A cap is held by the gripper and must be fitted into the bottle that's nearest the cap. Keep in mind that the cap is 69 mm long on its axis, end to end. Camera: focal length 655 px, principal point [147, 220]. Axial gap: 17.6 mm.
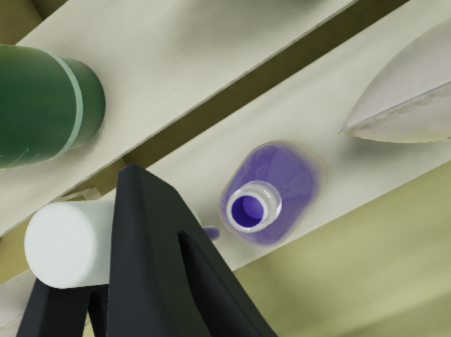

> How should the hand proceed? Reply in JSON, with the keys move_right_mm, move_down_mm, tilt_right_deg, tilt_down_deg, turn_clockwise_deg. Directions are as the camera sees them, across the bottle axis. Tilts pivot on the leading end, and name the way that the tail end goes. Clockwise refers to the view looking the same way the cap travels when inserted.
{"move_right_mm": 3.9, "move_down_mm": -2.7, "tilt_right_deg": 5, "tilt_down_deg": 10, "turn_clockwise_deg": 0}
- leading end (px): [214, 233]
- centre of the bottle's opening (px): [247, 211]
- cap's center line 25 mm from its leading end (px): [172, 236]
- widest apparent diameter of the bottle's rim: 33 px
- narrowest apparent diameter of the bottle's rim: 31 px
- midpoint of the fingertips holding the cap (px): [113, 203]
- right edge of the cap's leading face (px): [221, 234]
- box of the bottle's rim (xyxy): [231, 195, 263, 227]
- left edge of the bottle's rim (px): [231, 210]
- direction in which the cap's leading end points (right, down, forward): [0.46, -0.01, 0.89]
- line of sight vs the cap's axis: 22°
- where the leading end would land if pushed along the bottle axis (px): [233, 219]
